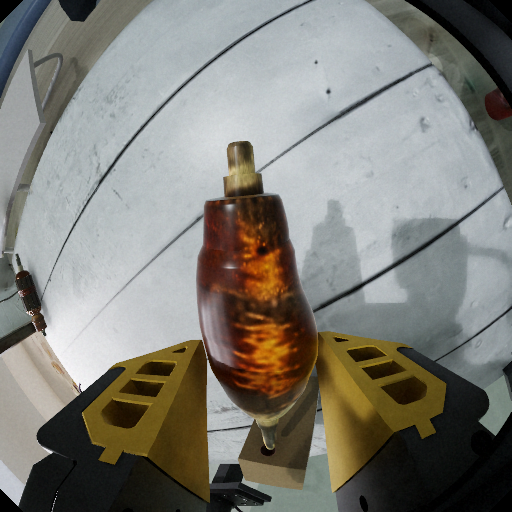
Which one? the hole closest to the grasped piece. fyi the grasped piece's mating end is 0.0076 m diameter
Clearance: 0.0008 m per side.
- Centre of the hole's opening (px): [267, 449]
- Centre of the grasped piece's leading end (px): [270, 446]
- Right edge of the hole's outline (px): [275, 449]
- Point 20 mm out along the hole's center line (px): [266, 433]
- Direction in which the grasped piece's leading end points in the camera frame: [0.10, 0.95, 0.30]
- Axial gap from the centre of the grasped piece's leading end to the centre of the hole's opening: 4.6 mm
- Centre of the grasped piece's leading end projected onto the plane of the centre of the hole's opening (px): [271, 449]
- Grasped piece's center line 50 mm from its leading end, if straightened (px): [265, 395]
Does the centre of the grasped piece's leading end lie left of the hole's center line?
No
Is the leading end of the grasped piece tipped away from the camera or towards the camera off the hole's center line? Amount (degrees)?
Away, 3°
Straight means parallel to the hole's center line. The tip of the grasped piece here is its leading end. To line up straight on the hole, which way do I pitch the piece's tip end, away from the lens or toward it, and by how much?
Toward the lens, 3°
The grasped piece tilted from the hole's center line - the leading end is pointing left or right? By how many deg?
Right, 1°
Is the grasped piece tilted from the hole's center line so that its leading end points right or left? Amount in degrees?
Right, 1°
